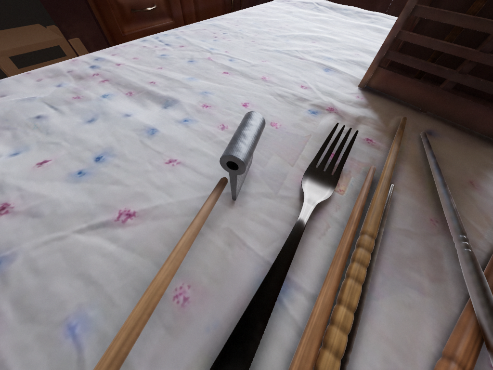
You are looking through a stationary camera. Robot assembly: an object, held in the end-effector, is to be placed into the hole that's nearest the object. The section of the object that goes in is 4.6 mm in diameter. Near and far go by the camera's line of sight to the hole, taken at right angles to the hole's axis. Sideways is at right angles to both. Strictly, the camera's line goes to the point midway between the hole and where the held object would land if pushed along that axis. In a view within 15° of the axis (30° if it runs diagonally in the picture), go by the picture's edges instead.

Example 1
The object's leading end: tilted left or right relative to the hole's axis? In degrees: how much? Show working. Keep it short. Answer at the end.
Leading end at (225, 178)
50 mm back along its center line: (157, 288)
If it were straight, that would be at (167, 293)
The difference has a component of 11.6 px left
At about 3.03 px/mm, that's 11.6 / 3.03 = 3.8 mm
Its back end leans asin(3.8 / 50) = 4° that way, so its leading end points right
So: Right, 4 degrees
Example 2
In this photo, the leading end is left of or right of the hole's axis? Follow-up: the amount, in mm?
Left, 0.3 mm
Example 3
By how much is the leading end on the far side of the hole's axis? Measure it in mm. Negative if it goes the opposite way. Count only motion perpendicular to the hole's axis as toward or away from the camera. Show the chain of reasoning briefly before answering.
Leading end at (225, 178), hole at (232, 165)
Gap along the axis ≈ 5.2 mm
Pushed straight in, it lands at (229, 170)
Its miss has a component of 5.7 px away from the camera
Scale that way ≈ 1.15 px/mm
Offset = 5.7 / 1.15 = 5.0 mm
So: 5.0
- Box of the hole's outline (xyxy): [226, 161, 238, 170]
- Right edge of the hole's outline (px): (238, 168)
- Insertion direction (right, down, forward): [0.32, -0.79, 0.53]
